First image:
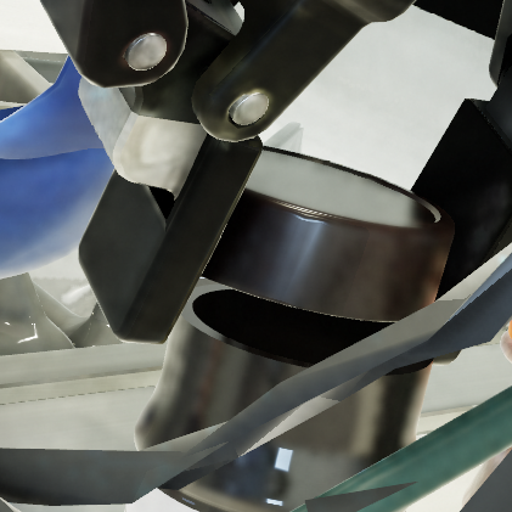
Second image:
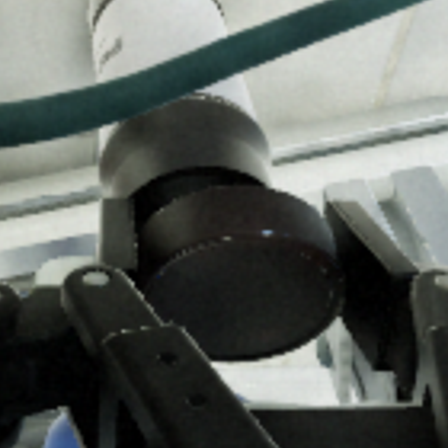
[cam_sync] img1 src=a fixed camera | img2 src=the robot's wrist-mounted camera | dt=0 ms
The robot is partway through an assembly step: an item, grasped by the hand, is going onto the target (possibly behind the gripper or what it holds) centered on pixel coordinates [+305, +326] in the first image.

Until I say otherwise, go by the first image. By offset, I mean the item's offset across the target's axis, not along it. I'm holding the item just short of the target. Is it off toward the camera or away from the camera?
It's off toward the camera.

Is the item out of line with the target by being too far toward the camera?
Yes

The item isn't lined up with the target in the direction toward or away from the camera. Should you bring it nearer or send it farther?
Farther

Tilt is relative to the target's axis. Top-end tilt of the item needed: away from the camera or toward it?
The top end needs tilting 2° toward the camera.

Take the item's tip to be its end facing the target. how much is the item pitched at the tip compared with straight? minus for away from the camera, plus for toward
+2°

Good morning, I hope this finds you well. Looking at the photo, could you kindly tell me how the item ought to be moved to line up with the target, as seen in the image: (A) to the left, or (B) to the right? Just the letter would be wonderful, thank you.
B

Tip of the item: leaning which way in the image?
Left

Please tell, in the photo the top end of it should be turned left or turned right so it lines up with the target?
left
